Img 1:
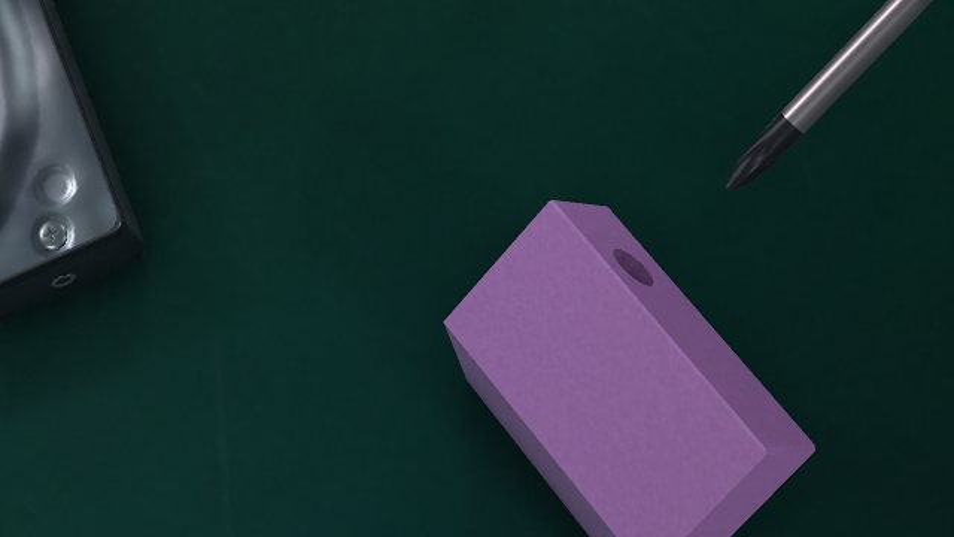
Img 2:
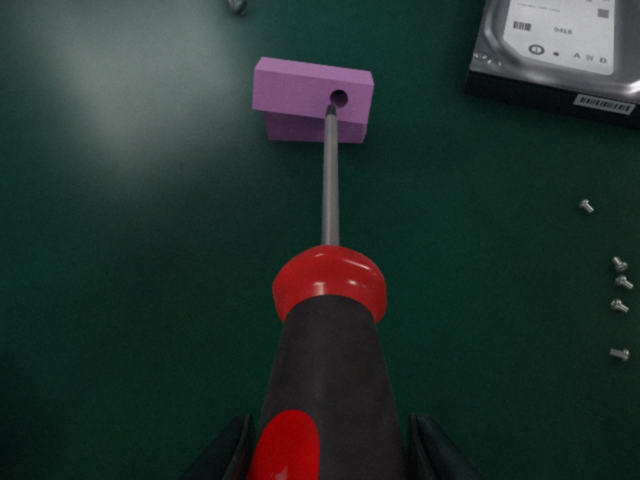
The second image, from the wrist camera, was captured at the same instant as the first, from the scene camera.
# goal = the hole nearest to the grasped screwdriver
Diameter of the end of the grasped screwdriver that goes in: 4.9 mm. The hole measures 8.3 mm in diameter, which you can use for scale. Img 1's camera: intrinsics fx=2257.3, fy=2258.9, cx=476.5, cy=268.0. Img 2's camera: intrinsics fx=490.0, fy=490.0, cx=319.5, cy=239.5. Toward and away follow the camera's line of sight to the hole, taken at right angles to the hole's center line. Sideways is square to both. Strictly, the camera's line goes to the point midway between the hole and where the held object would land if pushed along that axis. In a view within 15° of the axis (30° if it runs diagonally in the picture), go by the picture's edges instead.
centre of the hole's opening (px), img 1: (633, 267)
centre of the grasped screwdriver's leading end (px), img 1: (728, 188)
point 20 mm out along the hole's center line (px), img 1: (716, 176)
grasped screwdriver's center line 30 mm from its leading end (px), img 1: (868, 46)
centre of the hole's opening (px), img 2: (338, 98)
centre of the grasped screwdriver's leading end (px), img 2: (331, 105)
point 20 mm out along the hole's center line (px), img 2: (339, 111)
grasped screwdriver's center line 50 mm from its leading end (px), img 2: (329, 166)
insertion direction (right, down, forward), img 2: [0.02, -0.51, 0.86]
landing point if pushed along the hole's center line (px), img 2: (331, 92)
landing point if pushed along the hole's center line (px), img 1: (641, 283)

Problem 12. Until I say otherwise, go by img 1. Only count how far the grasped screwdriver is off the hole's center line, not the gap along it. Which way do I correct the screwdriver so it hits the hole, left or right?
left

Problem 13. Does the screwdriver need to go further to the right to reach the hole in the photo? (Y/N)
N

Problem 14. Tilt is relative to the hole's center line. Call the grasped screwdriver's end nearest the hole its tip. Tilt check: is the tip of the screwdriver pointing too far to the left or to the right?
left

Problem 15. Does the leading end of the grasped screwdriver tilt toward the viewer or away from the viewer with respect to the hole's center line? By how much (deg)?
toward, 7°

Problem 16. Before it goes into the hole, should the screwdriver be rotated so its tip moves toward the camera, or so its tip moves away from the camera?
It should be rotated so its tip moves away from the camera.

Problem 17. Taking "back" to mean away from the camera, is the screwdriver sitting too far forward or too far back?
too far forward

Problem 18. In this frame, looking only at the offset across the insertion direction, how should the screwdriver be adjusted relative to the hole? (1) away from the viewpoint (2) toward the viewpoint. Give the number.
1

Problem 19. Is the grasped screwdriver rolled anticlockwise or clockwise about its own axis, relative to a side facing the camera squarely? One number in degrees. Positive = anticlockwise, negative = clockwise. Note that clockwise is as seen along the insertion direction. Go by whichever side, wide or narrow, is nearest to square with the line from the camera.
-21

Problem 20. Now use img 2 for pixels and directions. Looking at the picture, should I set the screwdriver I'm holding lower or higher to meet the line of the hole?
lower

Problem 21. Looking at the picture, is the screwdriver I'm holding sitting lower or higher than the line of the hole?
higher
